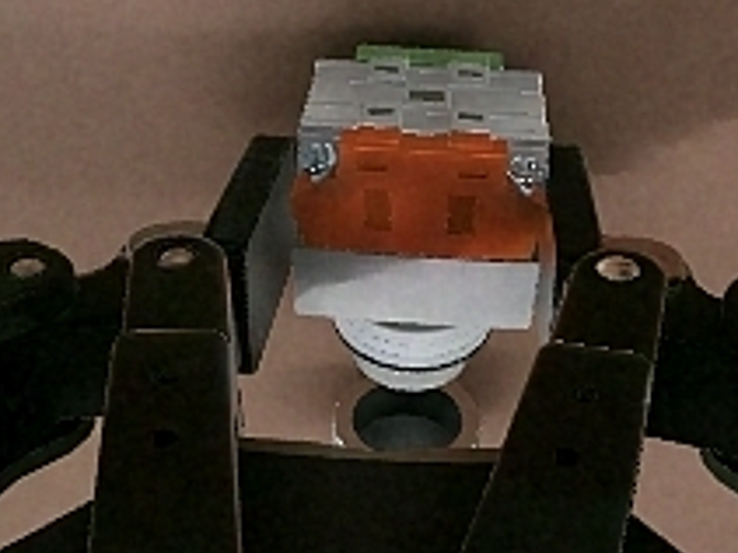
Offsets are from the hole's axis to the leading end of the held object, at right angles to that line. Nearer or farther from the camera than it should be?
nearer
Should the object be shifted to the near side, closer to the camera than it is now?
No
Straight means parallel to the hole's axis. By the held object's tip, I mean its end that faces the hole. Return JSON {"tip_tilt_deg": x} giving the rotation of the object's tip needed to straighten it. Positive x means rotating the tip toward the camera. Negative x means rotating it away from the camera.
{"tip_tilt_deg": 4.3}
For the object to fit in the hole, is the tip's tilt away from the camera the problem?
Yes
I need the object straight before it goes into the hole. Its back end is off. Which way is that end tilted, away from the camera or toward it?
Toward the camera.
